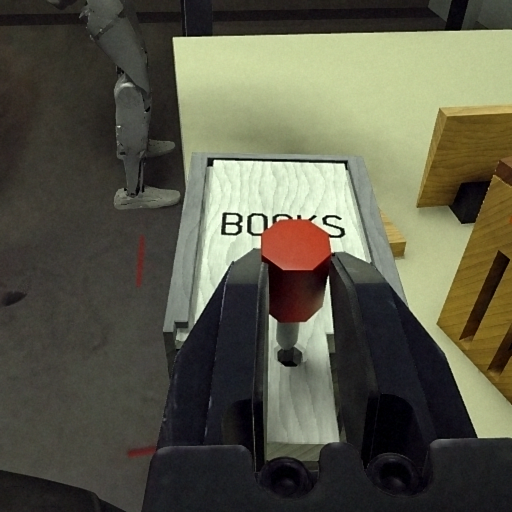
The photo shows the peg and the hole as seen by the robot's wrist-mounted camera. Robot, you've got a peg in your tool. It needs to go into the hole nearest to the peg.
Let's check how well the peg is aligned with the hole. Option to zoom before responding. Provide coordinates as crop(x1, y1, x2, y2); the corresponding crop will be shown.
crop(210, 250, 370, 410)
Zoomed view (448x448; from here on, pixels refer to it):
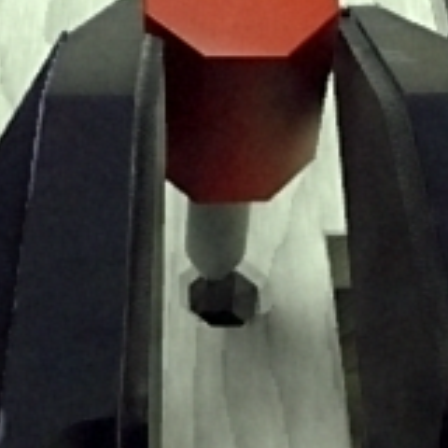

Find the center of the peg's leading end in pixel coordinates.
(213, 267)

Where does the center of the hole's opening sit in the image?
(224, 291)

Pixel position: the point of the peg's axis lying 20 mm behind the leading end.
(224, 152)

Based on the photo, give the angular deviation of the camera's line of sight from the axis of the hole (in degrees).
38

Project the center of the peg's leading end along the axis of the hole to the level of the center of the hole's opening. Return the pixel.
(211, 287)

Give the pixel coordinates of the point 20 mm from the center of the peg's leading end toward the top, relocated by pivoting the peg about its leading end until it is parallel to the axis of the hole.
(227, 127)

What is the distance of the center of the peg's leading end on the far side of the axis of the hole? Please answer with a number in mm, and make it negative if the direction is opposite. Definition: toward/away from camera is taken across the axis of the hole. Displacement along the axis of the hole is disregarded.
0.3

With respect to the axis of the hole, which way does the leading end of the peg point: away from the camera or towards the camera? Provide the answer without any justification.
Away

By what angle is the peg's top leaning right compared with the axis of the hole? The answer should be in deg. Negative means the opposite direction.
0

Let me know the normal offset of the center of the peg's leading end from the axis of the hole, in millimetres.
1.4

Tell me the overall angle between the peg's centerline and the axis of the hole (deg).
8
